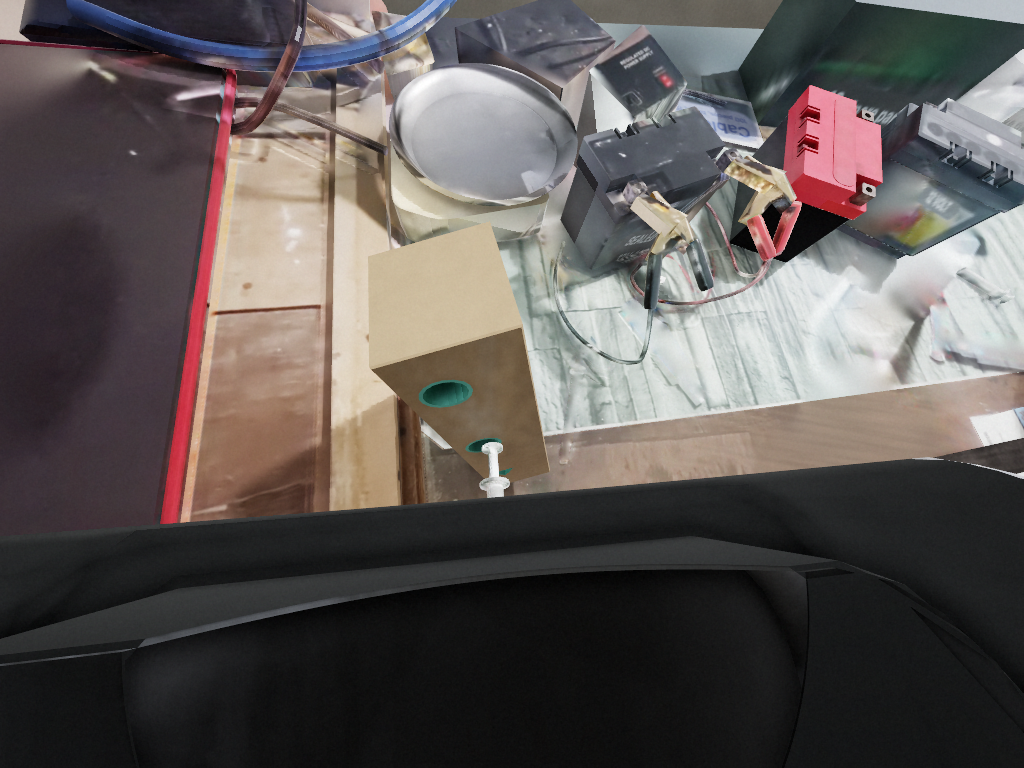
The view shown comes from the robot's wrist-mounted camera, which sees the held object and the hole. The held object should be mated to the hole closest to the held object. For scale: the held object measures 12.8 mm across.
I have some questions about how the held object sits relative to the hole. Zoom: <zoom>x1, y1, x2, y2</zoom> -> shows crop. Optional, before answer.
<zoom>440, 400, 540, 500</zoom>
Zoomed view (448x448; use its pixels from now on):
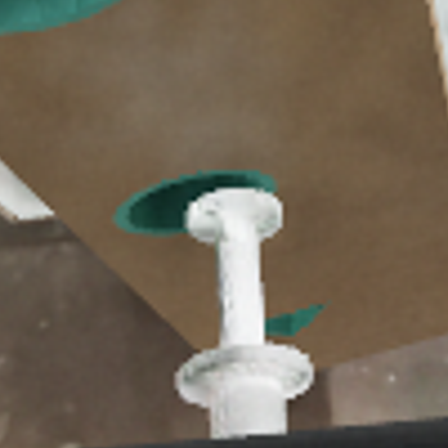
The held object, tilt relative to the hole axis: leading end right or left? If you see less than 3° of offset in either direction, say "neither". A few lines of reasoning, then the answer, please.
Leading end at (234, 211)
20 mm back along its center line: (246, 397)
If it were straight, that would be at (273, 401)
The difference has a component of 26.7 px left
At about 10.28 px/mm, that's 26.7 / 10.28 = 2.6 mm
Its rear end leans asin(2.6 / 20) = 7° that way, so its leading end points right
=> right
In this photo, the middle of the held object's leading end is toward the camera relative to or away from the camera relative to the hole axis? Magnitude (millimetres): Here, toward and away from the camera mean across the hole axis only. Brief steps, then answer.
Leading end at (234, 211), hole at (196, 203)
Gap along the axis ≈ 1.9 mm
Pushed straight in, it lands at (231, 194)
Its miss has a component of 1.1 px toward the camera
Scale that way ≈ 3.27 px/mm
Offset = 1.1 / 3.27 = 0.3 mm
=> toward, 0.3 mm
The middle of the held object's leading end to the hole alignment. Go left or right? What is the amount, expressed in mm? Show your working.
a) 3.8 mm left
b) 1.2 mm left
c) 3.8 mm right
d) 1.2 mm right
Leading end at (234, 211), hole at (196, 203)
Gap along the axis ≈ 1.9 mm
Pushed straight in, it lands at (231, 194)
Its miss has a component of 36.0 px right
Scale that way ≈ 9.48 px/mm
Offset = 36.0 / 9.48 = 3.8 mm
=> a
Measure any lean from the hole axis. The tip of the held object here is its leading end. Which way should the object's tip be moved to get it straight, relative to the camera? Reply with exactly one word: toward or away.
toward
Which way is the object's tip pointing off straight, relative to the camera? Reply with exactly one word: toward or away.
away
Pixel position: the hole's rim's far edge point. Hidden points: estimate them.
(201, 226)
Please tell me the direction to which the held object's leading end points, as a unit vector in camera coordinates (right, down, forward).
[-0.09, -0.78, 0.61]
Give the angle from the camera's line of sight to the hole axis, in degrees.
70°
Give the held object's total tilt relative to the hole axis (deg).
11°
